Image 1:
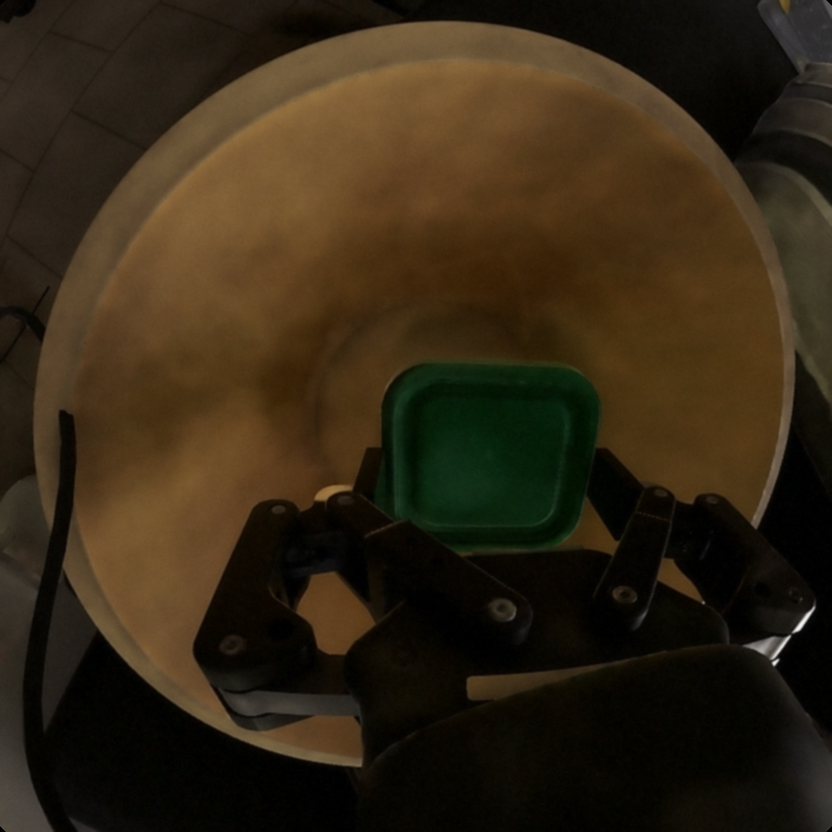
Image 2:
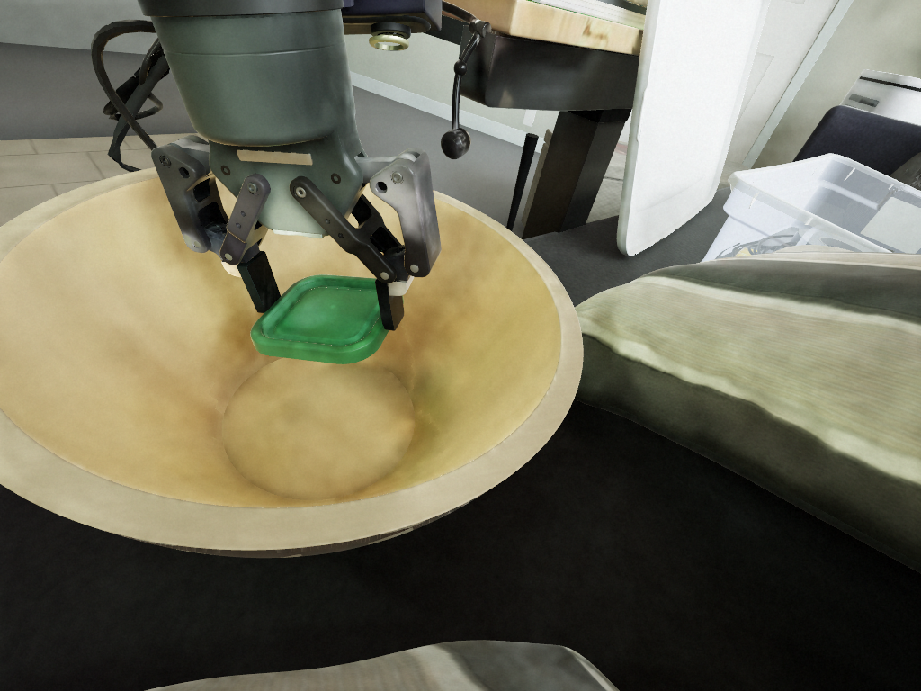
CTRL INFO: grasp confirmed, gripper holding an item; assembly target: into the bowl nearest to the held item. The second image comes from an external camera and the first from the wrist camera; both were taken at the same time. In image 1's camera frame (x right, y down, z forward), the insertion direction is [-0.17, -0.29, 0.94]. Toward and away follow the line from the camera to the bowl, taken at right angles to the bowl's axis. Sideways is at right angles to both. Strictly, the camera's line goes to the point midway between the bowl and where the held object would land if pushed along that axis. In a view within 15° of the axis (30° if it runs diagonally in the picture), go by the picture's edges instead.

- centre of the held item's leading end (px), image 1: (488, 459)
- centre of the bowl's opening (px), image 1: (482, 477)
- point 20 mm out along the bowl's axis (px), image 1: (498, 499)
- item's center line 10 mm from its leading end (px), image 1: (490, 471)
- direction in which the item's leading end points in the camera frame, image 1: [0.06, -0.33, 0.94]
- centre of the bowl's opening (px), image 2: (327, 345)
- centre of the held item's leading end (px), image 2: (333, 319)
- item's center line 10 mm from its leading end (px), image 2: (329, 307)
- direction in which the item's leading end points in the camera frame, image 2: [0.05, 0.76, 0.64]
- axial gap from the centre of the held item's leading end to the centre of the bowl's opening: 11.1 mm
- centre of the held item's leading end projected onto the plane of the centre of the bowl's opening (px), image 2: (333, 332)
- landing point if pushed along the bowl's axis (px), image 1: (479, 449)
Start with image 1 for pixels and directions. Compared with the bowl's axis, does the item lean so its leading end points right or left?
right
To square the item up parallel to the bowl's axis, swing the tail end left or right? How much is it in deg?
12 degrees right
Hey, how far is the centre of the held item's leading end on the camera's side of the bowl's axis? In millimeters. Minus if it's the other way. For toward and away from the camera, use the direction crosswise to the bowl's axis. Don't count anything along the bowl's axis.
+12.2
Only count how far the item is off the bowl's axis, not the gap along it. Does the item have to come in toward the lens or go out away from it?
out
